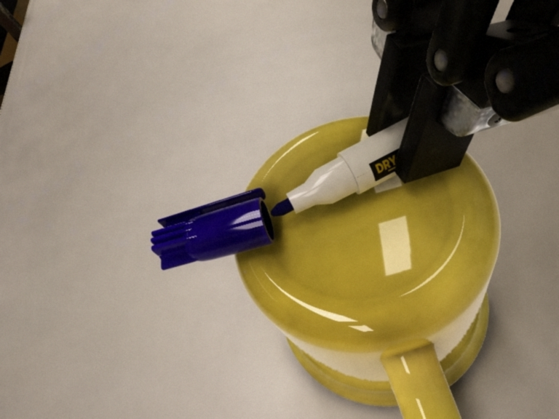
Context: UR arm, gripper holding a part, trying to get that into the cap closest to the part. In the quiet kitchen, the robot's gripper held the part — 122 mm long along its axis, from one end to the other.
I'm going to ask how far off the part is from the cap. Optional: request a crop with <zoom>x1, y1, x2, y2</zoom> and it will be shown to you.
<zoom>220, 150, 350, 280</zoom>
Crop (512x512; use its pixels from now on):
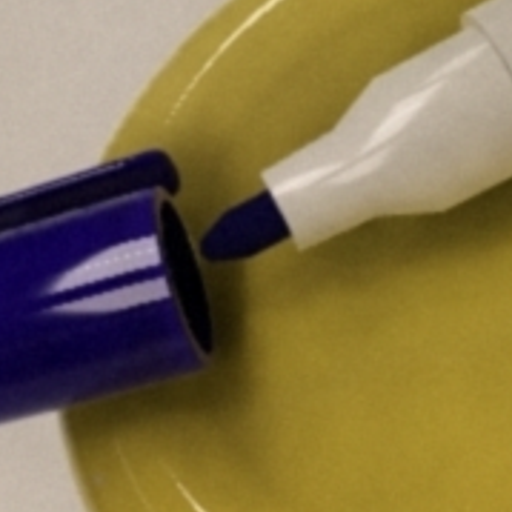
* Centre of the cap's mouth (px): (186, 276)
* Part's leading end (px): (199, 254)
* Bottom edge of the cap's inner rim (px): (208, 354)
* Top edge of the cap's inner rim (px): (164, 199)
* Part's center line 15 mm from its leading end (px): (360, 170)
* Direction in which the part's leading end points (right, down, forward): [-0.89, 0.46, -0.01]
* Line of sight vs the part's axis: 89°
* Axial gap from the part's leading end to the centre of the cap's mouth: 1.4 mm
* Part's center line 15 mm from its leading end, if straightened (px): (374, 204)
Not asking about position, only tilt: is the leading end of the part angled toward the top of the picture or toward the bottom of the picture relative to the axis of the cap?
Down
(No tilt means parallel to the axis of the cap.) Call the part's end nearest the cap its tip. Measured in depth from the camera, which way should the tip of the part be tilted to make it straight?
Away from the camera
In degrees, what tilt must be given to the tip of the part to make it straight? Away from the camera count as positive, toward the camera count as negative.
+9°
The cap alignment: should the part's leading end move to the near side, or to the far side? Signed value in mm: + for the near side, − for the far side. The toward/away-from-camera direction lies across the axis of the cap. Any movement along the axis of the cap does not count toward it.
0.6
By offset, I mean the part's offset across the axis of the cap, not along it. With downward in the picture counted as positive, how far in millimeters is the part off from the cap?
-1.5 mm
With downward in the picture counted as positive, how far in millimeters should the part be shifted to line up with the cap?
+1.5 mm
